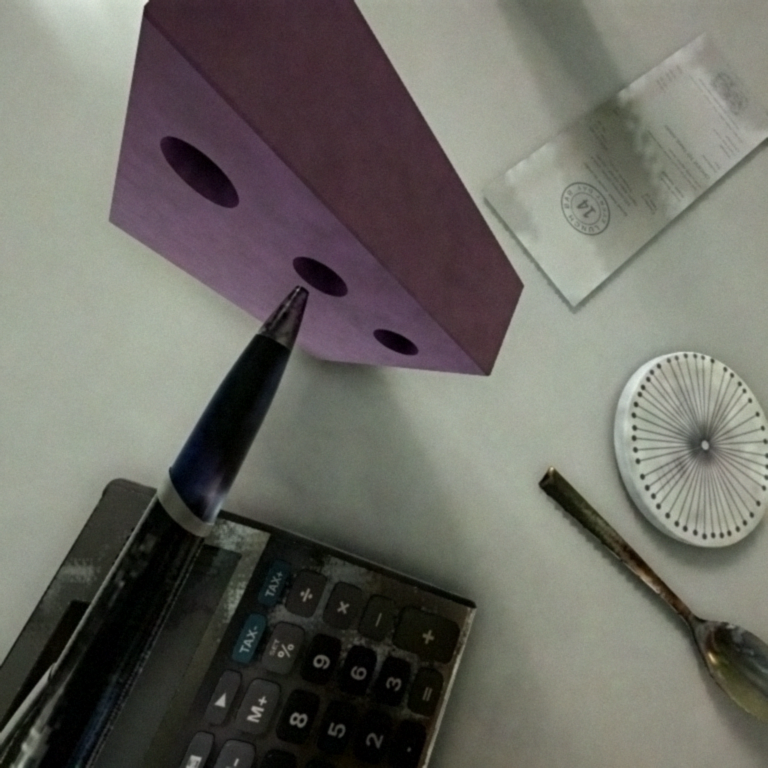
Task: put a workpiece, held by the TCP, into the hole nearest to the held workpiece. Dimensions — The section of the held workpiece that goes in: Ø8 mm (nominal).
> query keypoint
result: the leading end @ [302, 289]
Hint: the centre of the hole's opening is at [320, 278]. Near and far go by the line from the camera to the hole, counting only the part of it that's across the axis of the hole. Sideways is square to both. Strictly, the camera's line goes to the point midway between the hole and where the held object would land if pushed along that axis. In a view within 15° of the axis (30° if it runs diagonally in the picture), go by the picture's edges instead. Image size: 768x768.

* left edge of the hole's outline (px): [292, 260]
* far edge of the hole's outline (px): [314, 287]

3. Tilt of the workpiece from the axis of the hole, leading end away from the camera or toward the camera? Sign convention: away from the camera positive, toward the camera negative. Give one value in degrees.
+1
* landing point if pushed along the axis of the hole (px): [308, 279]
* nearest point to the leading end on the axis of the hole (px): [314, 288]

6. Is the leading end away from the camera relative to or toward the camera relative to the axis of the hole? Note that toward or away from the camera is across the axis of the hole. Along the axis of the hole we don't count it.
away

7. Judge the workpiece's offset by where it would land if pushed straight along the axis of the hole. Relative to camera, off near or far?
Far

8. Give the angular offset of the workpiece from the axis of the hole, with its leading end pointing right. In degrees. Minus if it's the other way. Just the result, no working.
-1

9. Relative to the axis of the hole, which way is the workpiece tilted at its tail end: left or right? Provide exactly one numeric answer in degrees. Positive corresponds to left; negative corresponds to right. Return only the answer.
-1

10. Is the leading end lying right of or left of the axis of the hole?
left

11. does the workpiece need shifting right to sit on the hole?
yes
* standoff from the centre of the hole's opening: 3 mm
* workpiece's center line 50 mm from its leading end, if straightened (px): [184, 500]
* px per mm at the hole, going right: 4.7
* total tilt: 1°
